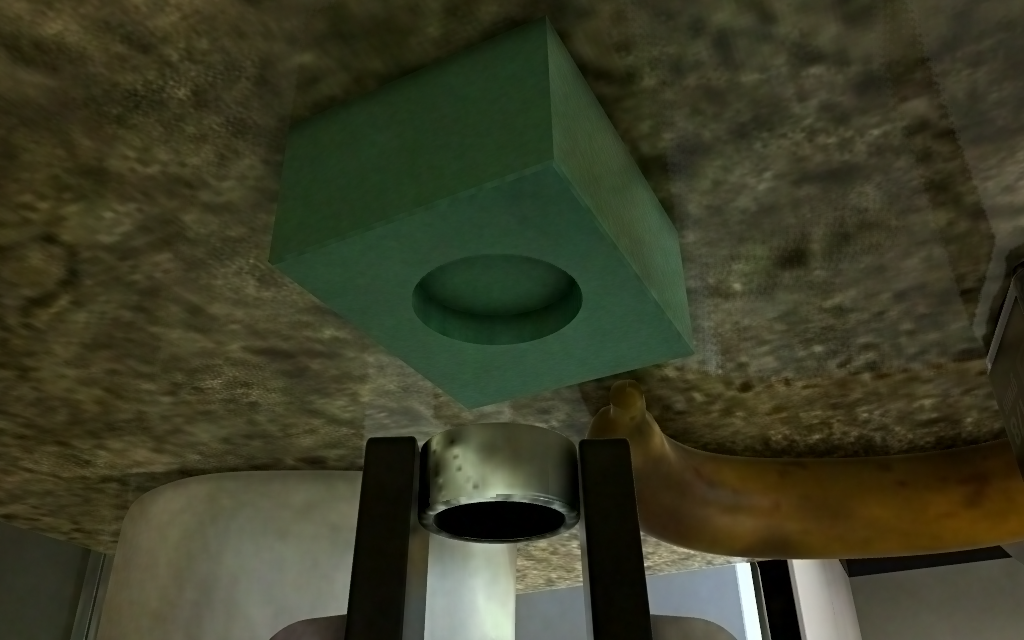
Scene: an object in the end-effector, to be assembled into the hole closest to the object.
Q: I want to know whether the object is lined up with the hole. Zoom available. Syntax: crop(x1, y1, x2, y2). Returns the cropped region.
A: crop(270, 50, 820, 600)
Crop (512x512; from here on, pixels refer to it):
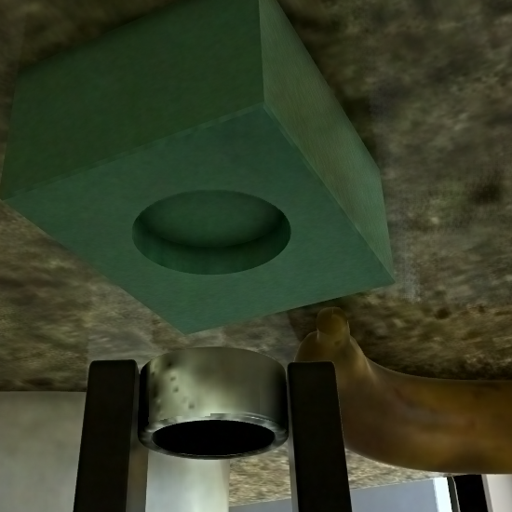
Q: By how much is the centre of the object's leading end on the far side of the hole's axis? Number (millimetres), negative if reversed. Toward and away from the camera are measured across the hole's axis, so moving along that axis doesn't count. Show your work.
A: Leading end at x=212, y=374, hole at x=211, y=235
Gap along the axis ≈ 29.7 mm
Pushed straight in, it lands at x=211, y=222
Its miss has a component of 13.1 px towards the camera
Scale that way ≈ 2.91 px/mm
Offset = 13.1 / 2.91 = 4.5 mm
Answer: -4.5
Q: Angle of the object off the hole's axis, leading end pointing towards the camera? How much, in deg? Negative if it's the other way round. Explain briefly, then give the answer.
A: If it were straight, the object would be seen about 68° from end-on
It's seen about 69° from end-on
Its rear end leans 69 - 68 = 1° away from the camera, so its leading end points towards the camera
Answer: 1
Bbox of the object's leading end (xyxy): [139, 345, 285, 399]
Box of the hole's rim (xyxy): [132, 189, 291, 274]
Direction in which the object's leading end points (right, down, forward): [-0.01, -0.87, 0.50]
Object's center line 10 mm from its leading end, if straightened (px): x=213, y=433
